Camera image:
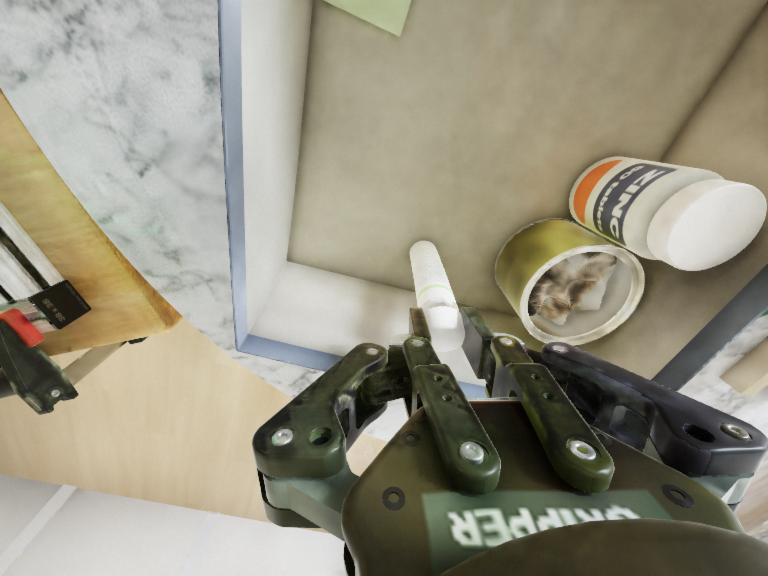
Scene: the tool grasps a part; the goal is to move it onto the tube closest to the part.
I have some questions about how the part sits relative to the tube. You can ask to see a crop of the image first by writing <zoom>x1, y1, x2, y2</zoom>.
<zoom>390, 270, 490, 370</zoom>
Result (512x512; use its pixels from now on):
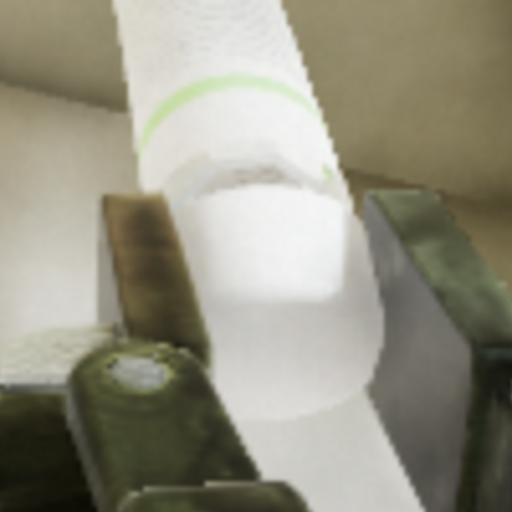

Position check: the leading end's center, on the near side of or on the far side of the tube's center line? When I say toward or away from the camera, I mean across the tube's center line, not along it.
Near side

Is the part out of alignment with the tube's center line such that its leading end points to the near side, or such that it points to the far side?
Near side

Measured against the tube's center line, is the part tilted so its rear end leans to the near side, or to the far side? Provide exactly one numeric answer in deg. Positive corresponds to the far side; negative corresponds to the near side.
+14

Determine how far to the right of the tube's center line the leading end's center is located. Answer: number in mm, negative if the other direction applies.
-0.3
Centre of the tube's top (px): (249, 223)
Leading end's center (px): (256, 257)
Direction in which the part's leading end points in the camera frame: [0.01, -0.70, 0.72]
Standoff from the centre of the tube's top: 10.6 mm
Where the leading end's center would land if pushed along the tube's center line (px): (242, 204)
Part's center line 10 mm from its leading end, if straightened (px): (271, 312)
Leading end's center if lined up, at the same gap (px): (264, 276)
